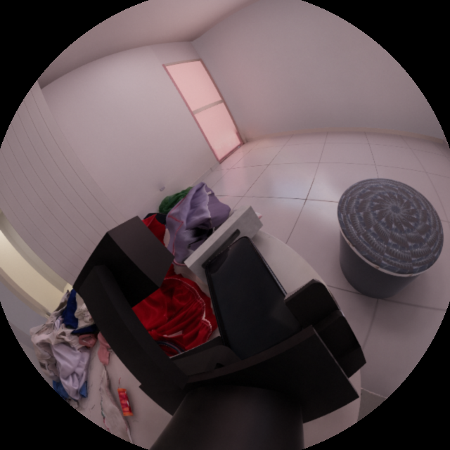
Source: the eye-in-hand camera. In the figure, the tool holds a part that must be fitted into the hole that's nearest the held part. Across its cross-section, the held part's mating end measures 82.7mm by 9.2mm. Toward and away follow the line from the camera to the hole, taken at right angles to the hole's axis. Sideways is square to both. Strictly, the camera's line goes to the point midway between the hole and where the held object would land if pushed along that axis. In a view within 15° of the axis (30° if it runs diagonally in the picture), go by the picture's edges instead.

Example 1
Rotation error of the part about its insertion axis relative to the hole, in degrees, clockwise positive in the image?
-5.9

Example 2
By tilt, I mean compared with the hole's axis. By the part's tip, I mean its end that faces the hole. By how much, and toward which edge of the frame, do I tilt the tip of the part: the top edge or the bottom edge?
25.6° toward the bottom edge

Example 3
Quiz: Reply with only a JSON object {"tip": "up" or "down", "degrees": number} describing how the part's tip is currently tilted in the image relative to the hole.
{"tip": "up", "degrees": 25.6}
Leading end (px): [225, 250]
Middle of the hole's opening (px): [221, 248]
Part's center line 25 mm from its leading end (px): [229, 261]
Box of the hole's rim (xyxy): [200, 228, 241, 270]

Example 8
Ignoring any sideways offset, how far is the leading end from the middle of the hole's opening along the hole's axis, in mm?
Unclear from this far: probably 4 to 31 mm. A closer look would help.
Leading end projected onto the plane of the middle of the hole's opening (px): [221, 248]
